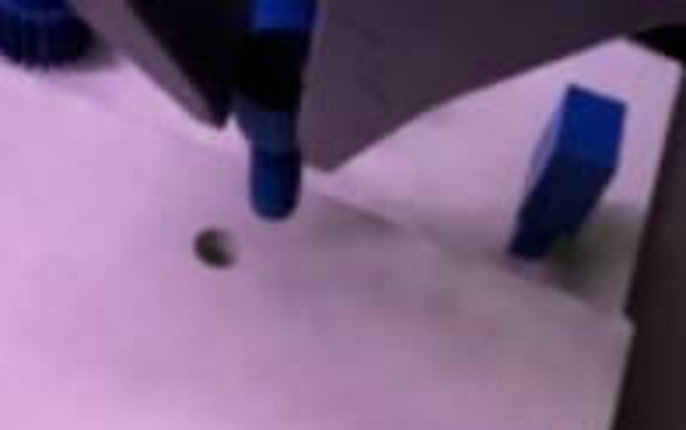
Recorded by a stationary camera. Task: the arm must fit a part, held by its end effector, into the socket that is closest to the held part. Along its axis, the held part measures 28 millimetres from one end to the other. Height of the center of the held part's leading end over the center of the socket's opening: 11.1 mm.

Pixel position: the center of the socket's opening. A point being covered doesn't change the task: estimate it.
[220, 247]
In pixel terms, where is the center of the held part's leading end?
[273, 198]
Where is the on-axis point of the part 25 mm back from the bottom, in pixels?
[281, 84]
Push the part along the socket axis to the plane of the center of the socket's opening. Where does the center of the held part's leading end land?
[264, 250]
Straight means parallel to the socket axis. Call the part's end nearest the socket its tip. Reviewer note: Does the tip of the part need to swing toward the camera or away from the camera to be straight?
The tip needs to swing 16.1° toward the camera.
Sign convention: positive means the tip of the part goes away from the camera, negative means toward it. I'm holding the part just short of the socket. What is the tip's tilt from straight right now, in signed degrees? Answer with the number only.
16.1
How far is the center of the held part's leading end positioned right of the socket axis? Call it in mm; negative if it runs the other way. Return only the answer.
8
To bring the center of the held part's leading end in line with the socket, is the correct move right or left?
left
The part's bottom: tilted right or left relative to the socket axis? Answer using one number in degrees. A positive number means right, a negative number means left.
4.5
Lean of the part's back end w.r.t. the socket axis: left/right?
left
